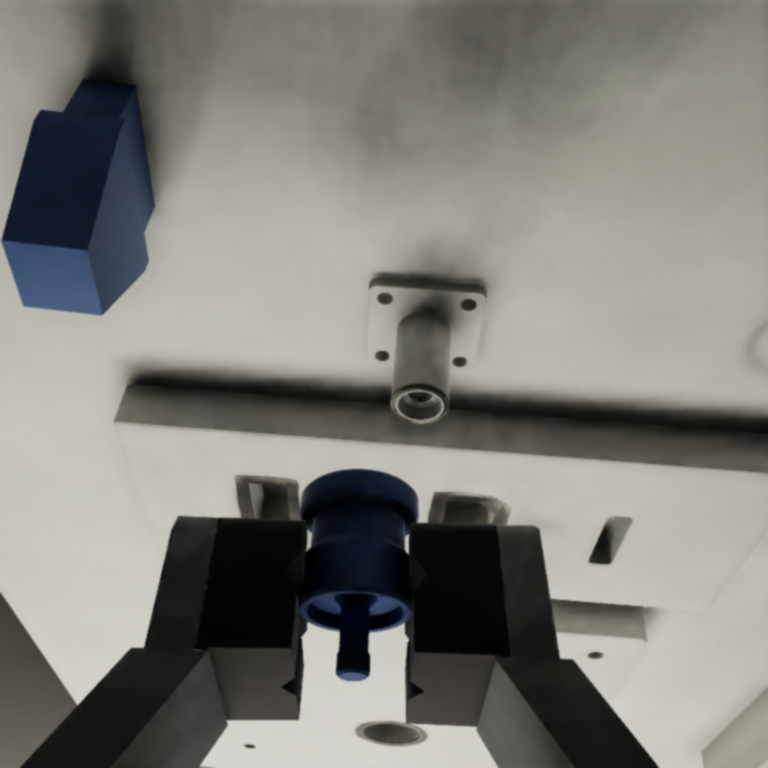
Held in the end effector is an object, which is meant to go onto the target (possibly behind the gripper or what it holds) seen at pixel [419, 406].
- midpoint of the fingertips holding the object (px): [358, 538]

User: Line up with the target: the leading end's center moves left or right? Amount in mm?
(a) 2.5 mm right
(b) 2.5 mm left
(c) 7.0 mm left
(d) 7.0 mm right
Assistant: d
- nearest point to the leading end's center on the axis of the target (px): [413, 510]
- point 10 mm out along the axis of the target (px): [416, 463]

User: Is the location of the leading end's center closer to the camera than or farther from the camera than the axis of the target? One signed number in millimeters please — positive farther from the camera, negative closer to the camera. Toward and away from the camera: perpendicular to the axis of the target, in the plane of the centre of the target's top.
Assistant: -1.9

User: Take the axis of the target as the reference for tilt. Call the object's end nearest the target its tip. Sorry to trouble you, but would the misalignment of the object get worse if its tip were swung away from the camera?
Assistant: No

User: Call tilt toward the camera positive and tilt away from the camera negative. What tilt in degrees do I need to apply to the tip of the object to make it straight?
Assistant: -4°
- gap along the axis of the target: 17.3 mm

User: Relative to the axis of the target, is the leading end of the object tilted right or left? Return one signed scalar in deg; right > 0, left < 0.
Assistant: -3

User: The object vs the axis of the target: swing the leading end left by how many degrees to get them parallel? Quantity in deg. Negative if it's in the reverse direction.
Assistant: -3
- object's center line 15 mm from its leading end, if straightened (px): [348, 607]
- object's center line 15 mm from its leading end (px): [355, 611]
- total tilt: 5°
